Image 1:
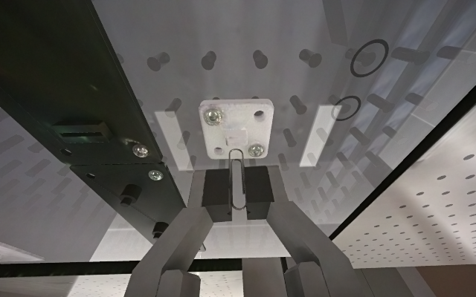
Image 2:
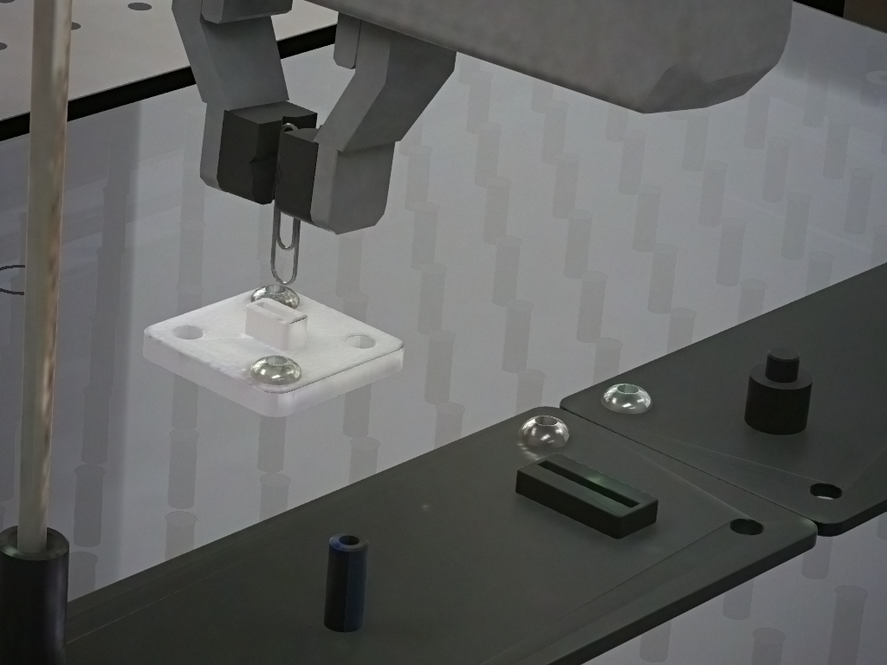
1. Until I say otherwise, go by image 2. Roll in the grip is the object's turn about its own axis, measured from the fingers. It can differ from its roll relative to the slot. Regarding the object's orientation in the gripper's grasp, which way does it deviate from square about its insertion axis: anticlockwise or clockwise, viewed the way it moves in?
Clockwise
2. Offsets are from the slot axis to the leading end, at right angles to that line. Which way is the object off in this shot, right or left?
It's off to the right.
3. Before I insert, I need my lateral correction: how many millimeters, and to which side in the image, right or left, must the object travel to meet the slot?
0.9 mm, left
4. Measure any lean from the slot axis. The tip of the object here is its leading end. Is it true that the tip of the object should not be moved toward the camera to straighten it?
Yes
